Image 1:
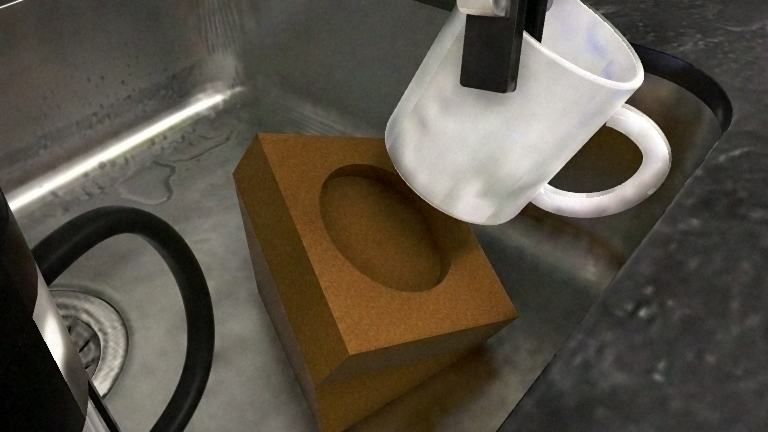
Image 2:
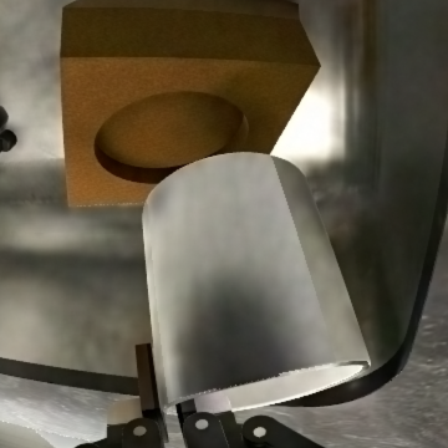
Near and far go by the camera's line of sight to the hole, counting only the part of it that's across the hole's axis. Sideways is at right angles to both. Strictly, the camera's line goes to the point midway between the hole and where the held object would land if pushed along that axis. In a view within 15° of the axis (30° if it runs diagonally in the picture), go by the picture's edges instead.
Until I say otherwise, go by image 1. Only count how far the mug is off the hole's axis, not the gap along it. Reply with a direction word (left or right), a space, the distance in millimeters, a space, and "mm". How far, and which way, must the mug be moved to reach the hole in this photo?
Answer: left 4 mm
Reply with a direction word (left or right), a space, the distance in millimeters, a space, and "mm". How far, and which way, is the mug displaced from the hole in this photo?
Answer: right 4 mm
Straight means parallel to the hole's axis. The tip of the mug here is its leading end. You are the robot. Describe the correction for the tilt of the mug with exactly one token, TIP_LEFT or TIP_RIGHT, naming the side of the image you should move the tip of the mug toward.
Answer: TIP_LEFT
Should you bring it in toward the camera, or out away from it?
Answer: In toward the camera
